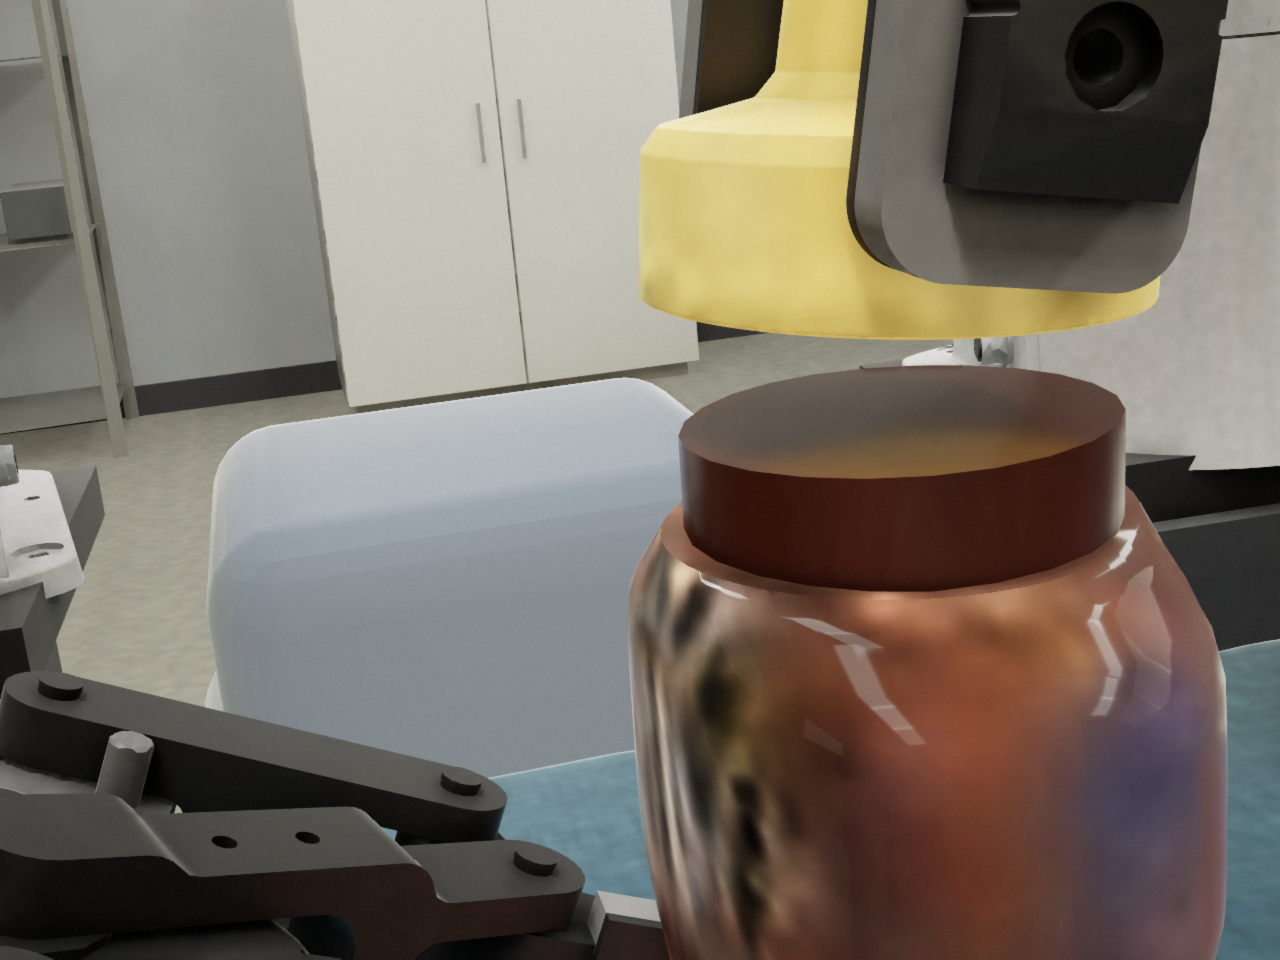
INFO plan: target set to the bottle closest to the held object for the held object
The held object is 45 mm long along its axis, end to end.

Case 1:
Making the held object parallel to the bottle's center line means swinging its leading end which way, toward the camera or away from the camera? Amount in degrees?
0°

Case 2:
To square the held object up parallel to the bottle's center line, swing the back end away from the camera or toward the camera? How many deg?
0°

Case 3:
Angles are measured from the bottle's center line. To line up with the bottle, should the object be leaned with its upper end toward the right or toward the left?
Its upper end should be leaned toward the left.

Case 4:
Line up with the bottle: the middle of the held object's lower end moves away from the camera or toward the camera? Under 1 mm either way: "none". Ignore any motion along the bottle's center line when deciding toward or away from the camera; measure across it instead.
none
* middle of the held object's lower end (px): [892, 298]
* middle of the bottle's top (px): [895, 412]
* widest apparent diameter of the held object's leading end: 517 px
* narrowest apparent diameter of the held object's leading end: 85 px
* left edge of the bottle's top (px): [677, 424]
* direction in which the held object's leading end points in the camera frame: [0.04, 0.96, 0.27]
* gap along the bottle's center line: 9.6 mm
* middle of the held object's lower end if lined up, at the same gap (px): [889, 299]
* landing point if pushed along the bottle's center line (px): [897, 411]
